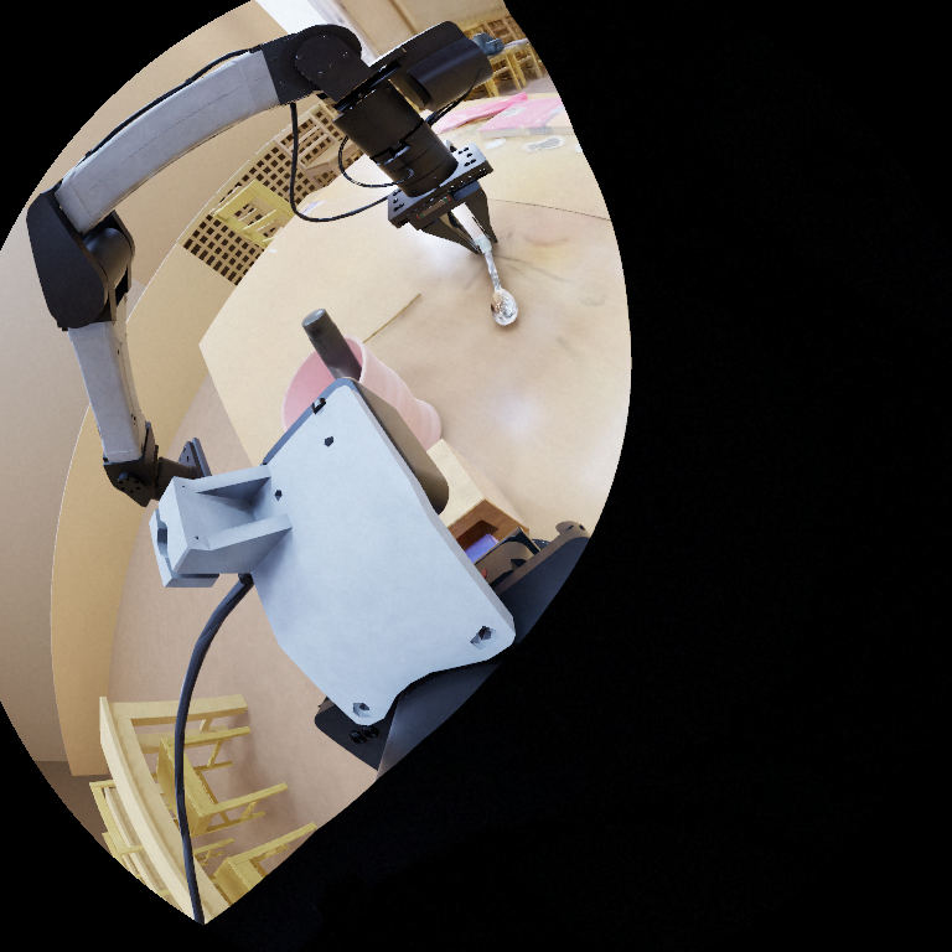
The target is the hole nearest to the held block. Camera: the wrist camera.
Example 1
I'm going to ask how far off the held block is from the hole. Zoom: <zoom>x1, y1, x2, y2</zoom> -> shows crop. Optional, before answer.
<zoom>410, 470, 540, 600</zoom>
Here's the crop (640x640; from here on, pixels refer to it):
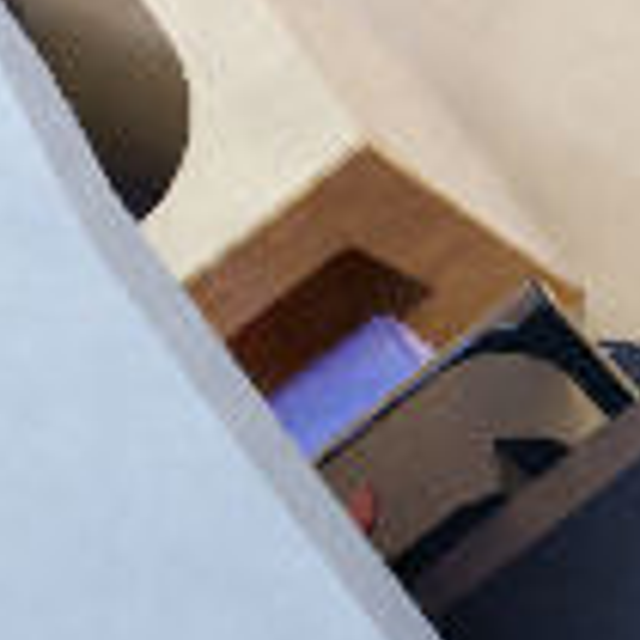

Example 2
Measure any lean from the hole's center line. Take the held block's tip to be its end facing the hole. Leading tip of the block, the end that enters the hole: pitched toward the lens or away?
Away

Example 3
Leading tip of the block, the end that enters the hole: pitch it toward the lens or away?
Toward the lens

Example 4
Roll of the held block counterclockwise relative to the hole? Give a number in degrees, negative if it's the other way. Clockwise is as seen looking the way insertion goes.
-3.3

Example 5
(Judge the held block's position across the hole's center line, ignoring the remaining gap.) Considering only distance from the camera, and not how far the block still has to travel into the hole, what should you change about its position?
Move it closer to the camera

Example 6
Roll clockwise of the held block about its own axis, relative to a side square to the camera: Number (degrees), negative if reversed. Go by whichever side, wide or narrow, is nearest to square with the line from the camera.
-11.2

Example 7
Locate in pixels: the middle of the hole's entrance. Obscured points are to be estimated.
(295, 348)

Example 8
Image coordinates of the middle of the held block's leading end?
(327, 413)

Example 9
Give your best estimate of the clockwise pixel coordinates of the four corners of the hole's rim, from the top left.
(133, 411), (349, 242), (439, 291), (249, 437)

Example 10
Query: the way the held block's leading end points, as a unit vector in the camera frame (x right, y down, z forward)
[-0.49, -0.68, 0.54]

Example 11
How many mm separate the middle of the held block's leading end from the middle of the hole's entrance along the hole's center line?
6 mm

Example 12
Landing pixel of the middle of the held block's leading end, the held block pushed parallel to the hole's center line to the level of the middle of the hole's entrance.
(297, 367)

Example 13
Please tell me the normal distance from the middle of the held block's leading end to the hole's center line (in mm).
6 mm
